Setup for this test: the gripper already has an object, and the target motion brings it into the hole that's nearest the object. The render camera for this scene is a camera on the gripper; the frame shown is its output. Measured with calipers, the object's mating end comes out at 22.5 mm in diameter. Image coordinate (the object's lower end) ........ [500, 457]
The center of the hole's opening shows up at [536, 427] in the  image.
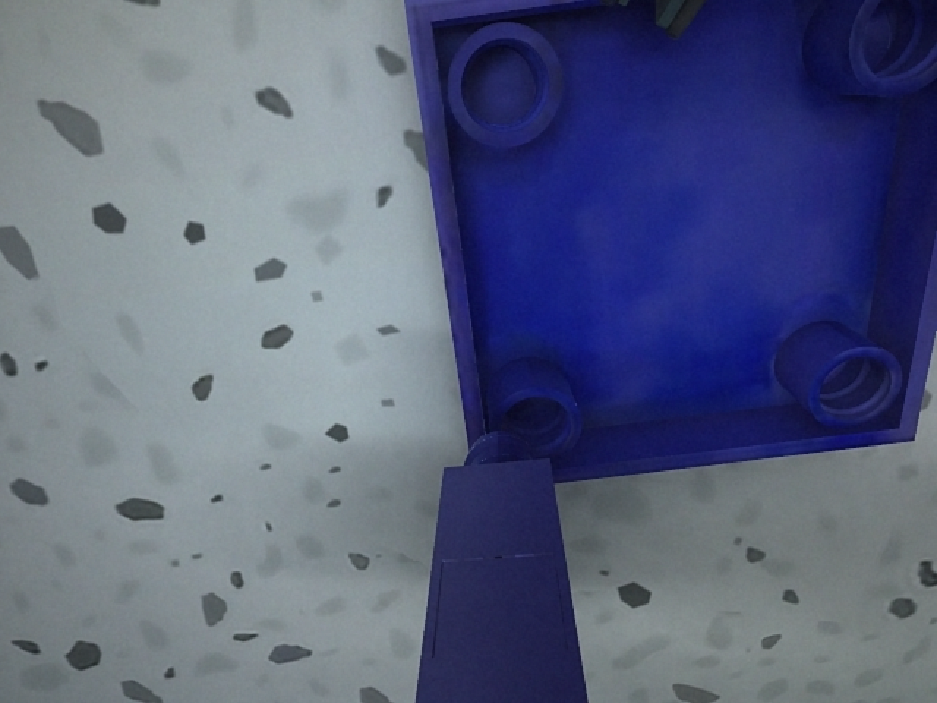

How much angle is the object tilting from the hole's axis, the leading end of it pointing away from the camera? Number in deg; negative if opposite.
1
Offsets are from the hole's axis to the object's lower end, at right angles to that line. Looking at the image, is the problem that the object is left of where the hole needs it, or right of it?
It's left of it.
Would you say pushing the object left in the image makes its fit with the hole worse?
Yes
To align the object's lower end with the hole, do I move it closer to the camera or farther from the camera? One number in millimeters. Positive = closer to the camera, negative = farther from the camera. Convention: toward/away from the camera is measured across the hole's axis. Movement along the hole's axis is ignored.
-4
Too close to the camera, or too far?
Too close.
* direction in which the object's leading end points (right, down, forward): [0.03, -0.40, 0.92]
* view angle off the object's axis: 33°
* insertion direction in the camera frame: [-0.03, -0.40, 0.91]
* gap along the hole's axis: 20 mm
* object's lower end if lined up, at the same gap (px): [543, 458]
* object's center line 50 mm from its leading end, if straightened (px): [516, 568]
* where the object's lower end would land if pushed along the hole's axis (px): [496, 425]
